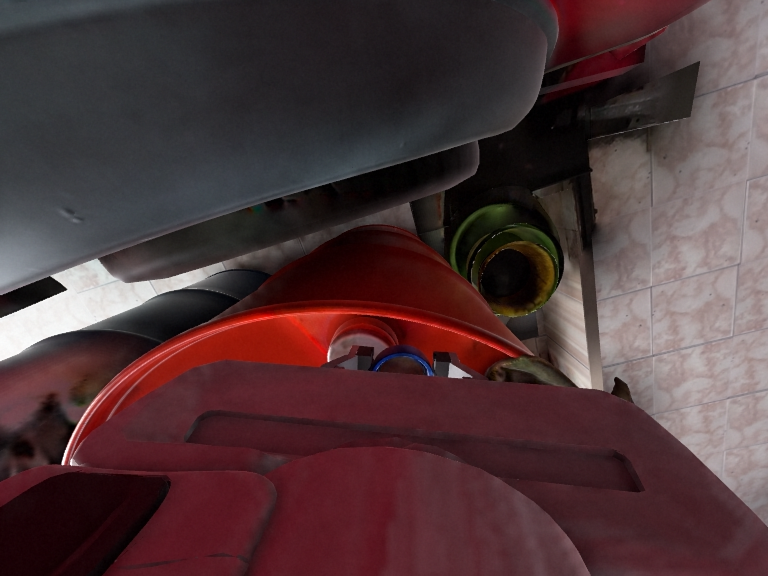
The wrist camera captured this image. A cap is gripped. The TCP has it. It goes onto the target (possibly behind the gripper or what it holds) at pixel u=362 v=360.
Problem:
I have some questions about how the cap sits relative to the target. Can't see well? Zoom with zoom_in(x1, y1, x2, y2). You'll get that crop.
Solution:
zoom_in(300, 260, 520, 480)
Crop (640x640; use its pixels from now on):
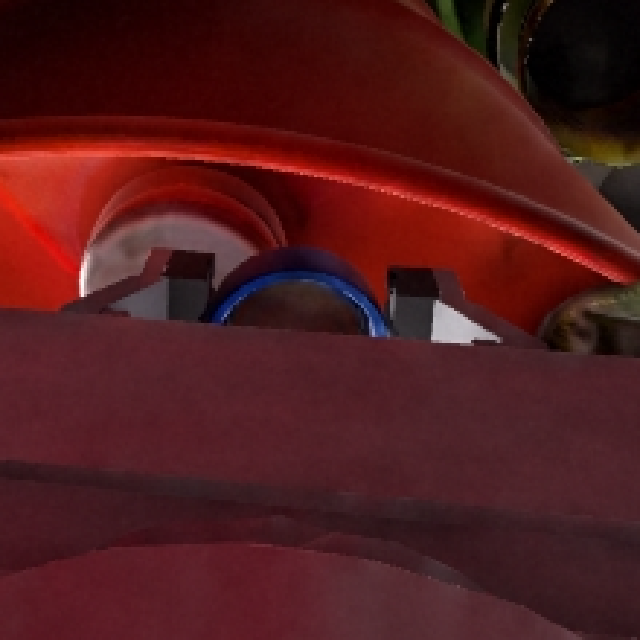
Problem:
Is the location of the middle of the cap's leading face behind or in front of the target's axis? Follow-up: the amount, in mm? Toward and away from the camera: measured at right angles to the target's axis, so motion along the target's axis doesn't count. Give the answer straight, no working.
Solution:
in front, 6.6 mm
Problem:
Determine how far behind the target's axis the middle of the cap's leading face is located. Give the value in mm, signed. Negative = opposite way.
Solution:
-6.6
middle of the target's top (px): (182, 292)
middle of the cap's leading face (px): (294, 320)
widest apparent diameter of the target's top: 205 px
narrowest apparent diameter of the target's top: 178 px
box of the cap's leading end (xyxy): [208, 243, 379, 391]
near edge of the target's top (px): (183, 198)
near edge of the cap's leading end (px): (299, 243)
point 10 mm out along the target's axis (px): (178, 314)
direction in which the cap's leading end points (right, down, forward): [0.01, -0.30, 0.96]
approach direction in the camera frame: [0.01, -0.29, 0.96]
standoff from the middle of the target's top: 20.1 mm
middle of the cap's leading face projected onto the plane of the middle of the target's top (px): (290, 274)
